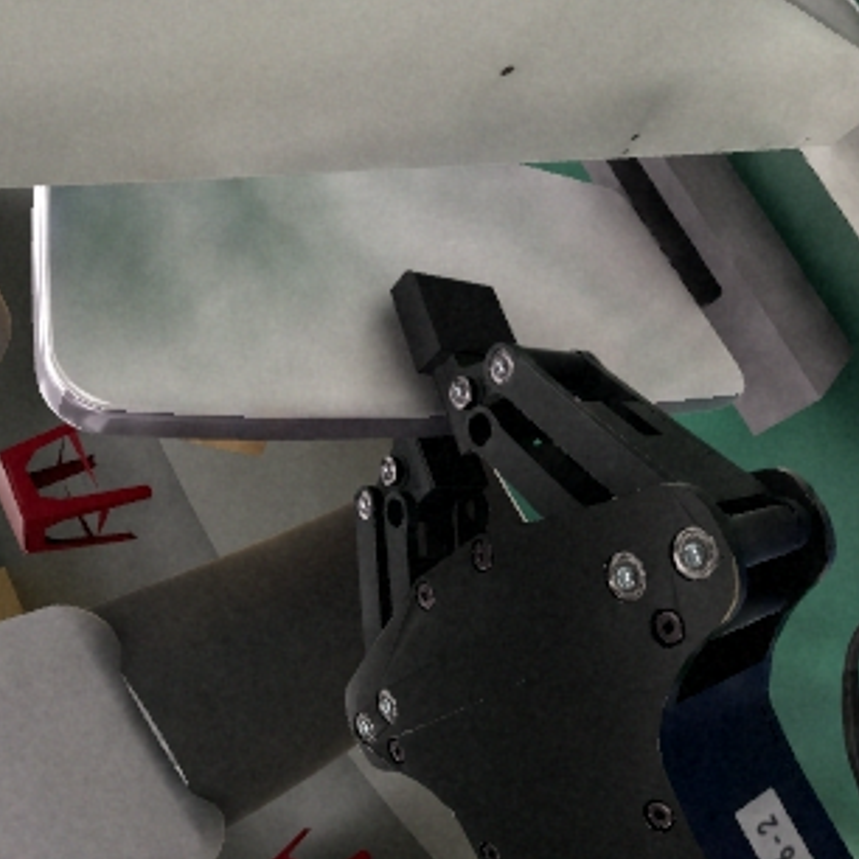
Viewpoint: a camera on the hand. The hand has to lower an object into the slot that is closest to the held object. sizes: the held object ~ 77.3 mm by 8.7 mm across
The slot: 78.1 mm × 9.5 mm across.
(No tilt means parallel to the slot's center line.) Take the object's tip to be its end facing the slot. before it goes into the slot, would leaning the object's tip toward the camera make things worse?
yes
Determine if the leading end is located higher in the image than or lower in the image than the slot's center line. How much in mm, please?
30.6 mm lower
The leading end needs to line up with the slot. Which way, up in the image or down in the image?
Up
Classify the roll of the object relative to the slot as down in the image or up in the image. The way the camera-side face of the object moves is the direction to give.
Up
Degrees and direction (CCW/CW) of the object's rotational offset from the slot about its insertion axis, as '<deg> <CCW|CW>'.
9 CCW
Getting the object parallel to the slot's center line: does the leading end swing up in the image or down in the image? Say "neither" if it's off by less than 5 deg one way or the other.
Up
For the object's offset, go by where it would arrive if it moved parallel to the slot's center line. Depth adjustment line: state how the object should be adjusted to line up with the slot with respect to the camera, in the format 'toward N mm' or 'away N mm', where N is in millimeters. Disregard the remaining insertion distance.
away 7.0 mm
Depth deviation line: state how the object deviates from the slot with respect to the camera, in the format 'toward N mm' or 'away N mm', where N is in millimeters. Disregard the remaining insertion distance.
toward 7.0 mm
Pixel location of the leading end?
(676,293)
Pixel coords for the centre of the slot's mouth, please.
(645,196)
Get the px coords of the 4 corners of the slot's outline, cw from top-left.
(571,106), (591,88), (725,294), (701,310)
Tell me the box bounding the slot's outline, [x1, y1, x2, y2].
[571, 88, 725, 310]
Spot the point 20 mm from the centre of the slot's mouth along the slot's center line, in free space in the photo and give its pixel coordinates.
(615,200)
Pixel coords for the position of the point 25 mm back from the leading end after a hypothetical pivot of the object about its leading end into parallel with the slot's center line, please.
(638,309)
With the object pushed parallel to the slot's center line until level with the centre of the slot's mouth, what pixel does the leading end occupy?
(691,286)
